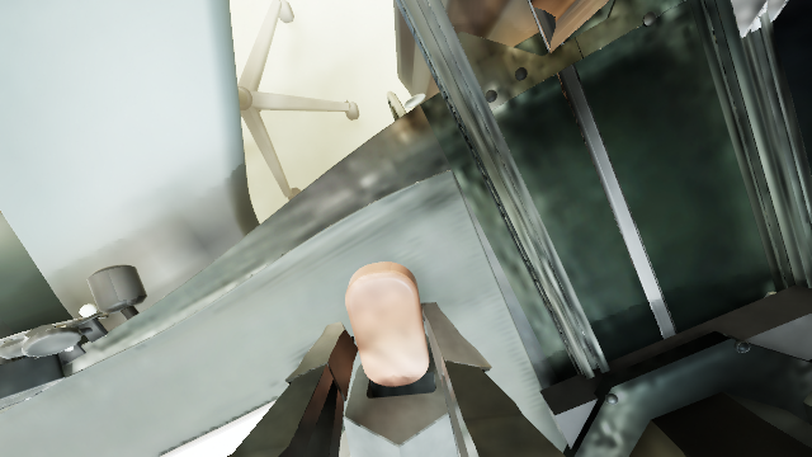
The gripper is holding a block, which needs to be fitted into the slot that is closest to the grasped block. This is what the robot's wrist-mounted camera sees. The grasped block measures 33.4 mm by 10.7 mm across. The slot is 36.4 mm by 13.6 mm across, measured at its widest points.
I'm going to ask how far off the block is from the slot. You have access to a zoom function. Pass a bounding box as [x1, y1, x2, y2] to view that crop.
[300, 230, 520, 450]
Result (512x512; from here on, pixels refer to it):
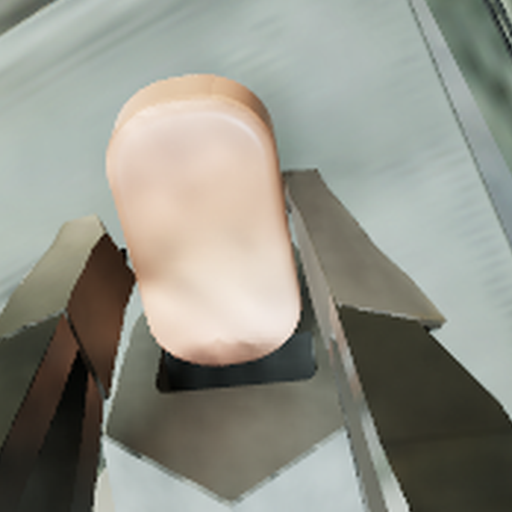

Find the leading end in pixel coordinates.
[234, 346]

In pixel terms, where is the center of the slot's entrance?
[236, 361]

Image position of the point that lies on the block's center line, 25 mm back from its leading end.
[216, 261]

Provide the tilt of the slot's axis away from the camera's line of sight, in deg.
48

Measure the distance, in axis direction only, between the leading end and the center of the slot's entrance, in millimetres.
3.5

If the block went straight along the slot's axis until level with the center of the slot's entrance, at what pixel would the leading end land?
[236, 360]

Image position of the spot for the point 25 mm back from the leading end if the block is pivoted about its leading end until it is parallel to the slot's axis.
[220, 248]

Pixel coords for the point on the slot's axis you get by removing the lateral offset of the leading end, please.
[234, 348]

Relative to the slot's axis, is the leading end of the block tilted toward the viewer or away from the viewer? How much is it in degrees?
8° away

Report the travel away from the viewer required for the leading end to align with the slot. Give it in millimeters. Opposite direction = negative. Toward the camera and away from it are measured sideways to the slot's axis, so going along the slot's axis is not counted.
-0.4

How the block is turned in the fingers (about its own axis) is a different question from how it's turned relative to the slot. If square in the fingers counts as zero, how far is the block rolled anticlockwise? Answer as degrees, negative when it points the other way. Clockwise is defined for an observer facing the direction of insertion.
0

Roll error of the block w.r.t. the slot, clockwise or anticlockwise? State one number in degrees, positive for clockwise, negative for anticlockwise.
-2
